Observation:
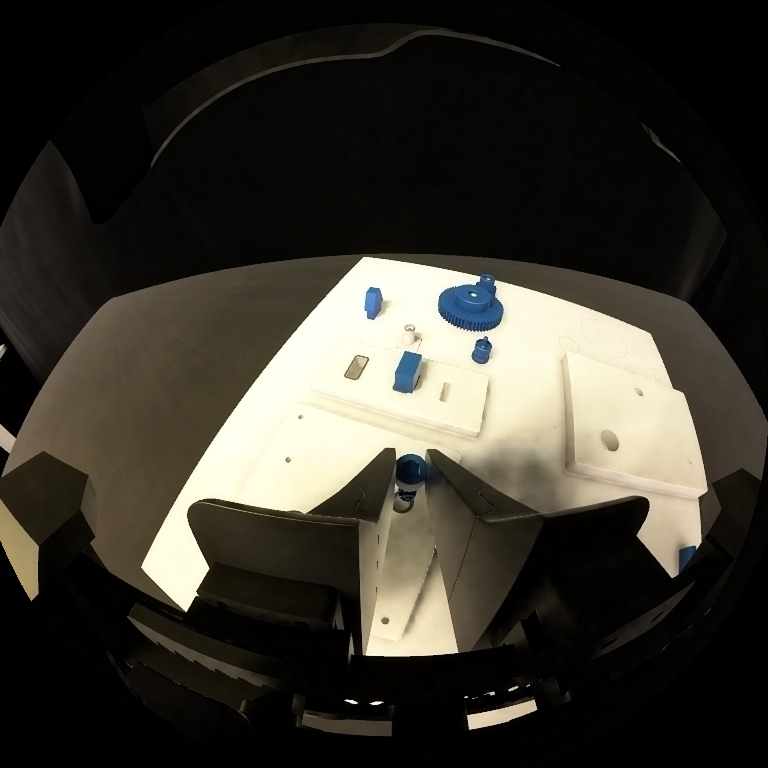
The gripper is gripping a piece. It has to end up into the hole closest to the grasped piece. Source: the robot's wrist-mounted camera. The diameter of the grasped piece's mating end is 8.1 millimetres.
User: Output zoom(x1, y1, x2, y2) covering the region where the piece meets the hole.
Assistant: zoom(330, 440, 430, 540)
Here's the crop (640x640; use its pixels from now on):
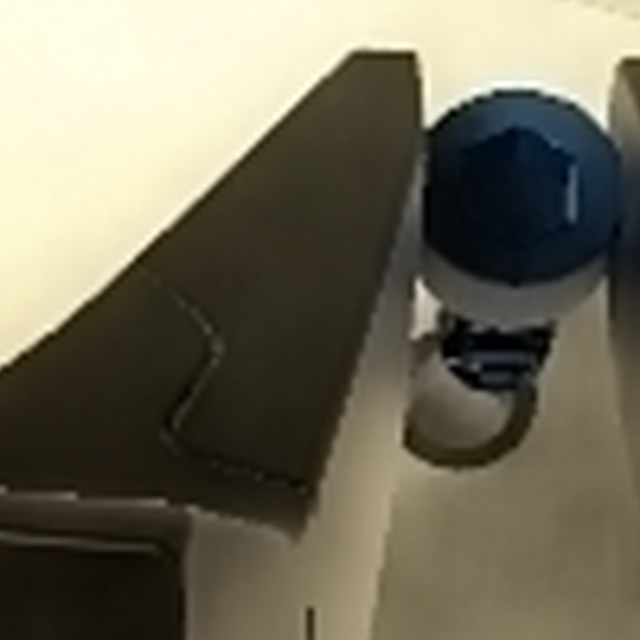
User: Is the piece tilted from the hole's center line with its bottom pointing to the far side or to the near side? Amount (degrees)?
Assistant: Near side, 1°
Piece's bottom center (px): (494, 339)
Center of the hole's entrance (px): (459, 397)
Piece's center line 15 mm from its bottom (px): (505, 265)
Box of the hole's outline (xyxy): [405, 347, 513, 448]
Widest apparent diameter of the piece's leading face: 117 px
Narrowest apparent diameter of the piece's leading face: 107 px
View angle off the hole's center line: 16°
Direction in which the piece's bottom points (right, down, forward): [0.02, 0.65, 0.76]
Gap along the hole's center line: 21.8 mm
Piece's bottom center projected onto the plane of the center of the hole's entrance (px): (481, 418)
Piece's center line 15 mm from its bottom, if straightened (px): (505, 269)
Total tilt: 1°
